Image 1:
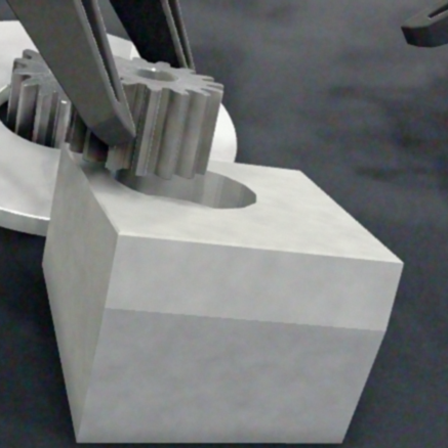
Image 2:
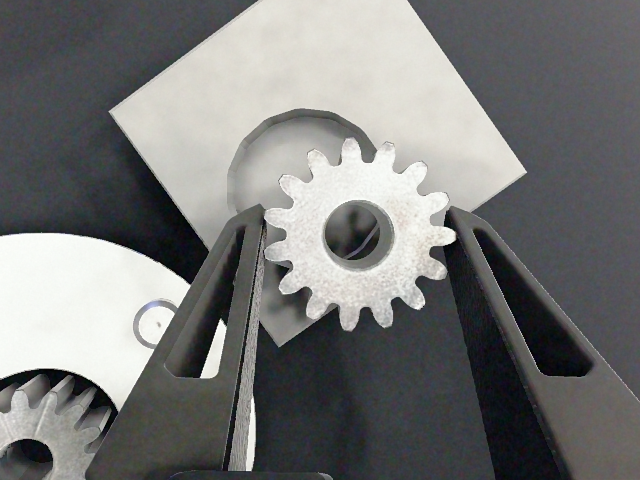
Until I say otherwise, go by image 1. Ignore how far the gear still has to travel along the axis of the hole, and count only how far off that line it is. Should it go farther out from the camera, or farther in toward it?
Farther out from the camera, 8.0 mm.
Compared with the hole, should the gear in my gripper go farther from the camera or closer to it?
It should go farther from the camera.
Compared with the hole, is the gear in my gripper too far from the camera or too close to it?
It's too close to the camera.
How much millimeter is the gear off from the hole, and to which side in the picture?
15.1 mm to the left
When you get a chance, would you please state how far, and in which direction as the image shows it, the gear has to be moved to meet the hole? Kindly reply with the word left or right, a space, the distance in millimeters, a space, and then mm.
right 15.1 mm
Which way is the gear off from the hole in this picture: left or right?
left
